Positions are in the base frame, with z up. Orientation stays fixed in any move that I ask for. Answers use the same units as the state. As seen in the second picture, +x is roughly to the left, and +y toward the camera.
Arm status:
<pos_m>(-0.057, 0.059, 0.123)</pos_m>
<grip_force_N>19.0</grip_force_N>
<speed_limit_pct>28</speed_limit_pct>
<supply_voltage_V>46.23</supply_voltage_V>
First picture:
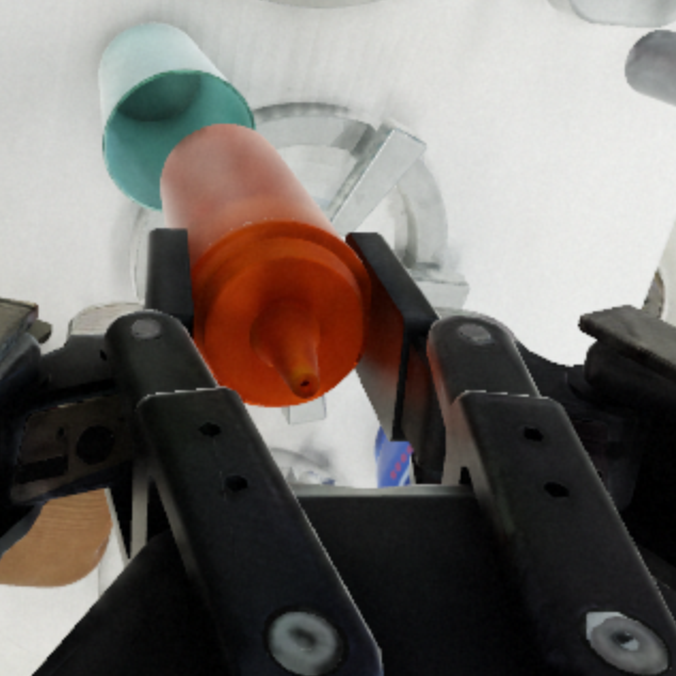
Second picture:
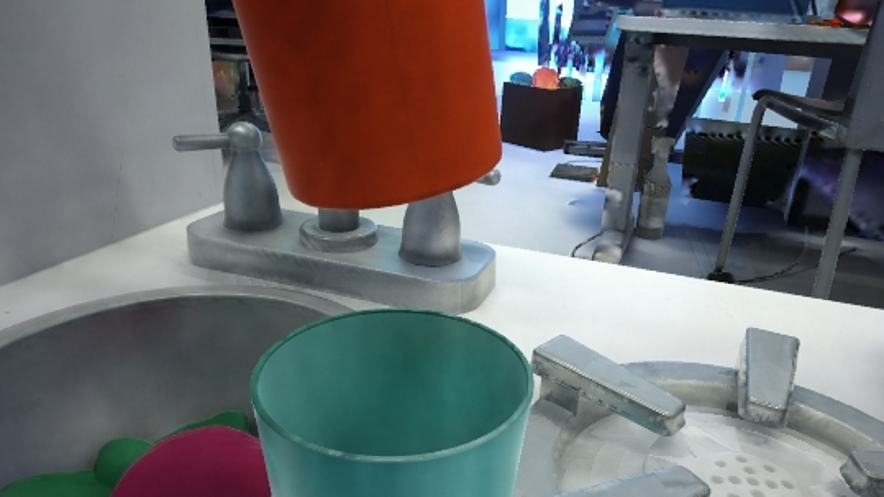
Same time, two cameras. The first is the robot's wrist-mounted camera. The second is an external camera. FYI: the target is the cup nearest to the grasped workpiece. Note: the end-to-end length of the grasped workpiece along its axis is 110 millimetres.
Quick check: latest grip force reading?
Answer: 19.0 N
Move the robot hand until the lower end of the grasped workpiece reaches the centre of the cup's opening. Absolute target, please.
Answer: (-0.057, 0.065, 0.091)
